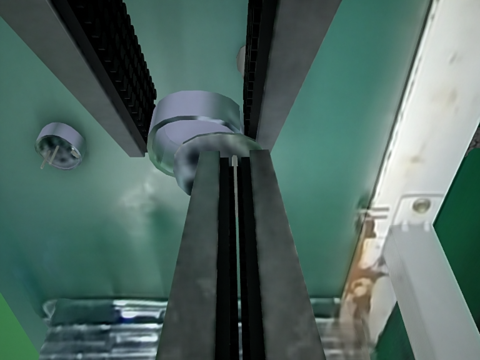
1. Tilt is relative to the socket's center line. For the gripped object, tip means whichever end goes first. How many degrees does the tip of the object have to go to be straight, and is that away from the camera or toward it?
11°, toward the camera
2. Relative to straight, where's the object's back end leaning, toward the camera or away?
It's leaning toward the camera.
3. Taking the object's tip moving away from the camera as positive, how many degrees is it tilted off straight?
11°
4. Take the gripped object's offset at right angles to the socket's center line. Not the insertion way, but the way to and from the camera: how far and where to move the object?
2 mm farther from the camera
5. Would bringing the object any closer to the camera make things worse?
Yes
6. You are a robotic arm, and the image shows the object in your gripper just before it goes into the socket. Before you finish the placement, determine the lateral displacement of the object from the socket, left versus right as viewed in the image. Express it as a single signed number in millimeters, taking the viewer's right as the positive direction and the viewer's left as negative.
+6 mm
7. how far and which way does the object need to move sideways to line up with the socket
6 mm left
